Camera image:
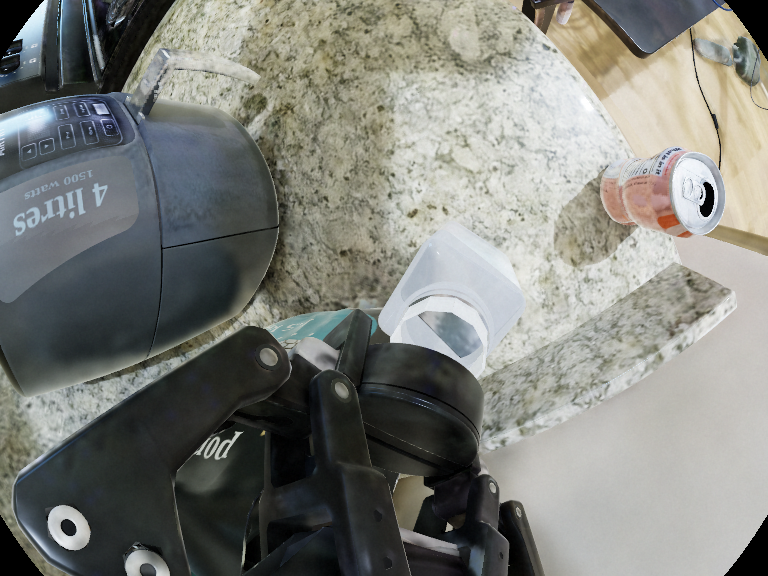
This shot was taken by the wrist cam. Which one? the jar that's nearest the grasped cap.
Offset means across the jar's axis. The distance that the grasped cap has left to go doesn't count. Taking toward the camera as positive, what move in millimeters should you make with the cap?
-2.9 mm
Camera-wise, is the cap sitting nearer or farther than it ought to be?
nearer
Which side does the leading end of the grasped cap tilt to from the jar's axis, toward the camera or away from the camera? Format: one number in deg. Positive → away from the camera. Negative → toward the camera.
-16
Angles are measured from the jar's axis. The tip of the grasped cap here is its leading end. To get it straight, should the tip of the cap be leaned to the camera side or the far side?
Lean it 16° to the far side.
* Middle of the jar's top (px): (437, 354)
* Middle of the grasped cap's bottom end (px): (409, 395)
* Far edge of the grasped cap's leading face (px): (397, 428)
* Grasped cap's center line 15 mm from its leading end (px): (398, 430)
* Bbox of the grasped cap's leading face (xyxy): [340, 341, 484, 433]
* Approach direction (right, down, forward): [0.30, -0.29, 0.91]
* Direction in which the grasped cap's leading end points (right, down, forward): [0.29, -0.55, 0.79]
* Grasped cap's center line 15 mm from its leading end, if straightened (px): (398, 422)
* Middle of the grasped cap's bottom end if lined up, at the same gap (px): (420, 405)
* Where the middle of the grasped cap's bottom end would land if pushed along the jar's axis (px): (428, 345)
